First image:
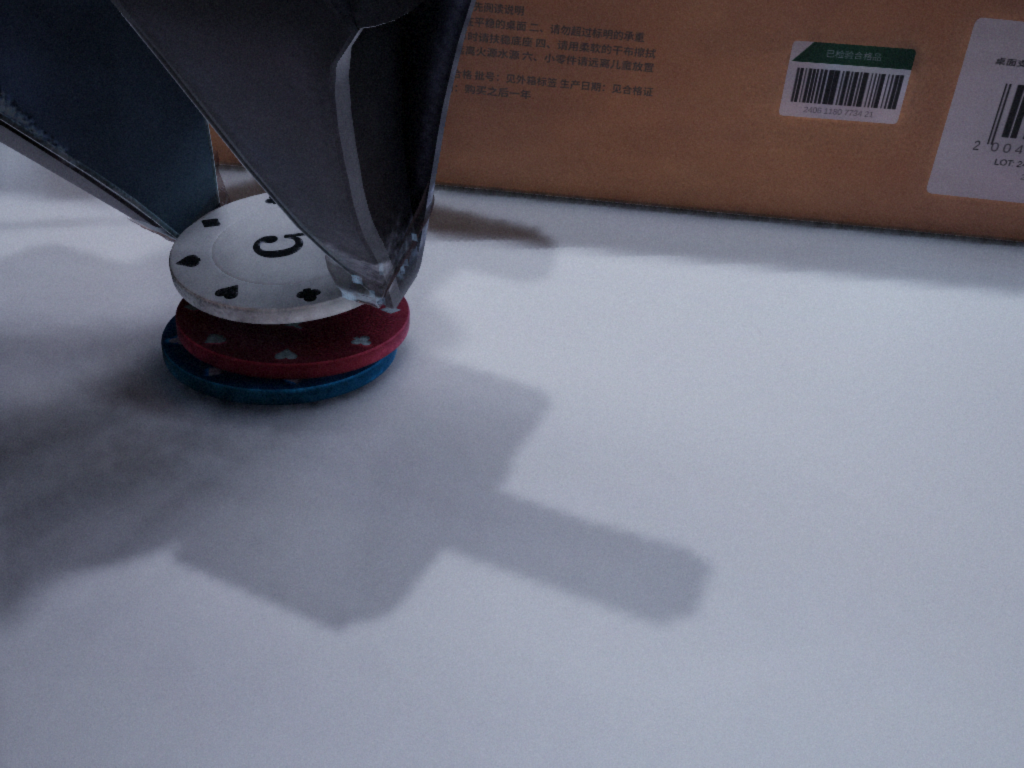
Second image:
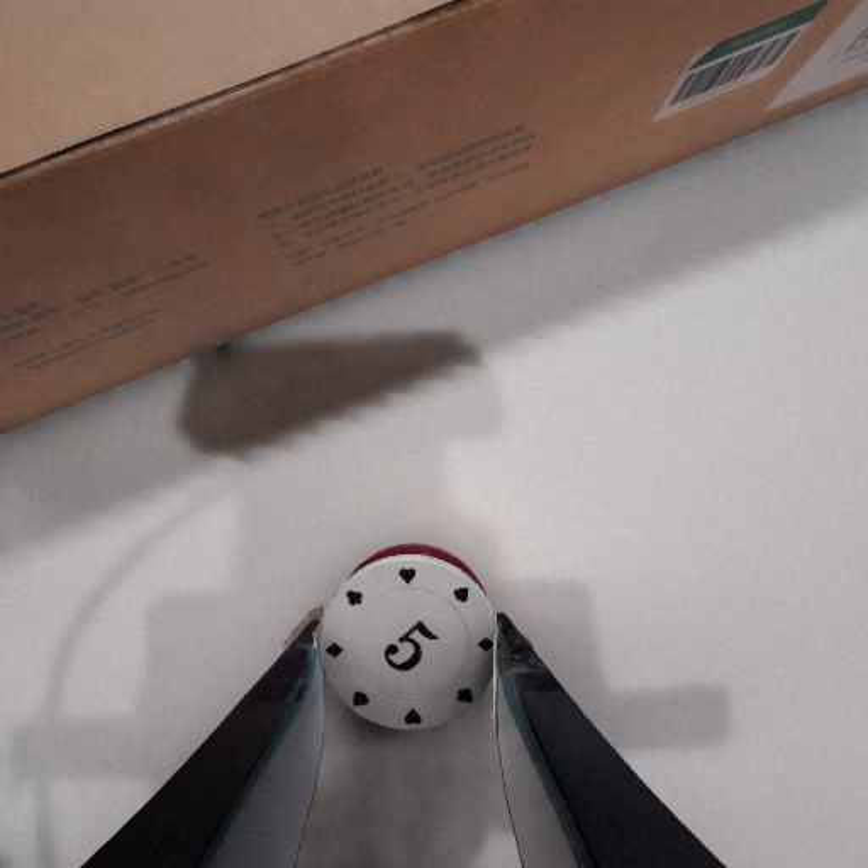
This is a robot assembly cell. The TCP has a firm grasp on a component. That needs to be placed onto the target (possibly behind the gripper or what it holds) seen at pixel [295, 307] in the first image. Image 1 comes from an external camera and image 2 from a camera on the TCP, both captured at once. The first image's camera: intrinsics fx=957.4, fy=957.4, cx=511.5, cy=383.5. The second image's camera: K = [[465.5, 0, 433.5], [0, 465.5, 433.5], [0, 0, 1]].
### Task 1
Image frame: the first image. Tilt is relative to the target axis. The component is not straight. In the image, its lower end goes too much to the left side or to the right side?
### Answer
right
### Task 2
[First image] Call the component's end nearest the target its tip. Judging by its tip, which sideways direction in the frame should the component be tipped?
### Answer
Left
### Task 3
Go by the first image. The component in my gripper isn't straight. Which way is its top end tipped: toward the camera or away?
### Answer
Toward the camera.
